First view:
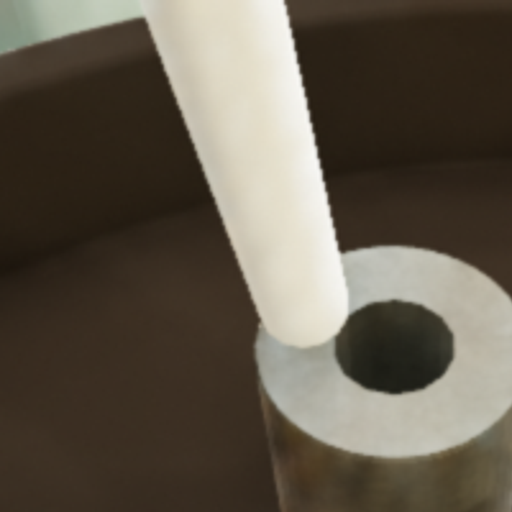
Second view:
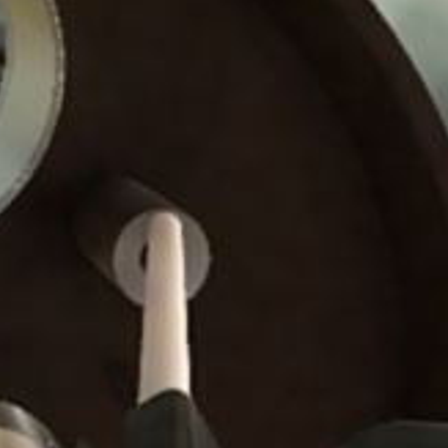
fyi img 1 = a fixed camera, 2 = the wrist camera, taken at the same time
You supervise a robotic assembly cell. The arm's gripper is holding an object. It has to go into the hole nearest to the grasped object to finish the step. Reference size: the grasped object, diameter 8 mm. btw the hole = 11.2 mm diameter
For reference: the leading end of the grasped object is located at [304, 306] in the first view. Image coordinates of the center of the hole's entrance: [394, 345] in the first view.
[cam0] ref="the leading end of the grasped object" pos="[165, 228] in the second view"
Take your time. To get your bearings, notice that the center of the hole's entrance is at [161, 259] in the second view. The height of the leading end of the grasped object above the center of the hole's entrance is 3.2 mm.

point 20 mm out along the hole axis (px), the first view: [390, 175]
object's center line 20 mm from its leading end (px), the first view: [266, 179]
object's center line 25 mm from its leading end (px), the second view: [165, 250]
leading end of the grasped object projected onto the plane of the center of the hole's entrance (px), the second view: [161, 226]
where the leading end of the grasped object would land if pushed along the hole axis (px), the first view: [306, 330]

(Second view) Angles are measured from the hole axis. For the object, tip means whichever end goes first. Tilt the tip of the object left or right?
Left

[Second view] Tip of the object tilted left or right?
Right

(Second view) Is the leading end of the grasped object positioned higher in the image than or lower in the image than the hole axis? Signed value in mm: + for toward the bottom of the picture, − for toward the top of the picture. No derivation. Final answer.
-8

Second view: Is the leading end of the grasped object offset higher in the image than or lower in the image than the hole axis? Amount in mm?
8 mm higher

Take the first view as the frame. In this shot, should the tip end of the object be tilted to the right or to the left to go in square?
It should be tilted to the left.

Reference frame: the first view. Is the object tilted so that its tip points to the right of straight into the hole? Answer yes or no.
yes
